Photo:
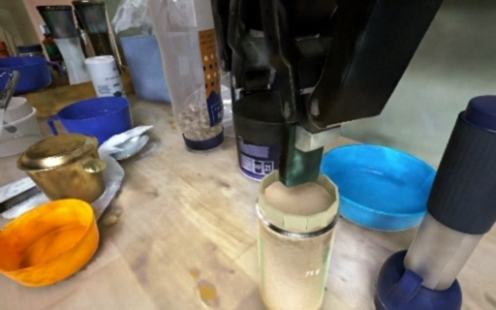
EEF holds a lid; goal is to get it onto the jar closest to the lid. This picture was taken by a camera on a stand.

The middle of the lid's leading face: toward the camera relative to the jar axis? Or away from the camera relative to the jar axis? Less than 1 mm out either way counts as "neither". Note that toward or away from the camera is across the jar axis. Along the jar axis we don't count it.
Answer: away

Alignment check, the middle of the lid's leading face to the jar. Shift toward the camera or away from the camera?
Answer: toward

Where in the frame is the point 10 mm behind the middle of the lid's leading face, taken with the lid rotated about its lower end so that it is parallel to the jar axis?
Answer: (275, 109)

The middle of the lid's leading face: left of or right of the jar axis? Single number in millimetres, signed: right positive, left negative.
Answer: -14.7

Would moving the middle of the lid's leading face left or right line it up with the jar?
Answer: right

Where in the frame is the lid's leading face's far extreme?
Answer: (277, 109)

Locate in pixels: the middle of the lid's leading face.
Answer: (275, 125)

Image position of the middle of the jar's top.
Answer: (297, 189)

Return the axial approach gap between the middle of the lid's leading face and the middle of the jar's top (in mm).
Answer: 26.6 mm

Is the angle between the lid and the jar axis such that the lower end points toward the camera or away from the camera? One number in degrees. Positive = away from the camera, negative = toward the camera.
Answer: -0.1

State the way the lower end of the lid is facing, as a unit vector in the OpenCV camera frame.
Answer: [0.03, 0.85, 0.53]

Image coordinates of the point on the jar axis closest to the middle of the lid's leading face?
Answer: (301, 147)

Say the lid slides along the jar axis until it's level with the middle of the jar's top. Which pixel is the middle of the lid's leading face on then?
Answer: (274, 163)

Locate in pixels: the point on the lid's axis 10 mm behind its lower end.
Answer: (275, 109)

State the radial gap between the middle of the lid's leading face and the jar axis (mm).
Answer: 28.6 mm
